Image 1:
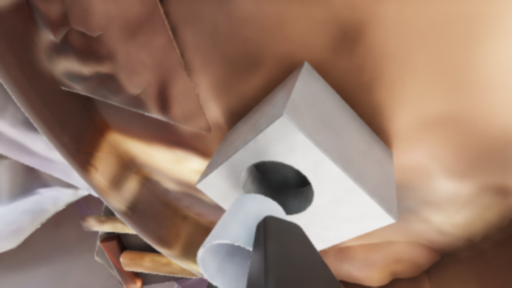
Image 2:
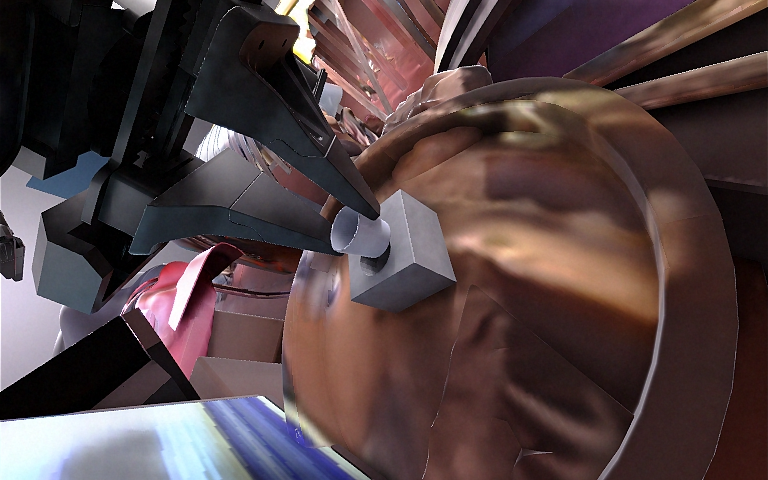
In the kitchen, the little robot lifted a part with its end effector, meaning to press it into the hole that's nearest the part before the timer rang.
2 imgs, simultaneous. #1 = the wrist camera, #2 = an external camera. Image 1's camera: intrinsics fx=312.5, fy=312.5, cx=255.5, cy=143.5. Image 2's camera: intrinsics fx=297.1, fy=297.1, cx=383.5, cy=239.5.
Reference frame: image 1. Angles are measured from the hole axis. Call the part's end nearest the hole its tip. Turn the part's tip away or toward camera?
toward
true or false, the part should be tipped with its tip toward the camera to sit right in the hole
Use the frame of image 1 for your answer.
true
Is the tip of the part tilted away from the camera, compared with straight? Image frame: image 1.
Yes
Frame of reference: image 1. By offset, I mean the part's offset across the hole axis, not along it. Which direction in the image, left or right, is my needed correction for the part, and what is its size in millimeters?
Right, 2.3 mm
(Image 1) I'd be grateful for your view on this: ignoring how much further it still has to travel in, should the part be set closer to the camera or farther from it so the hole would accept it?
closer
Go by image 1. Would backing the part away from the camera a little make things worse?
Yes
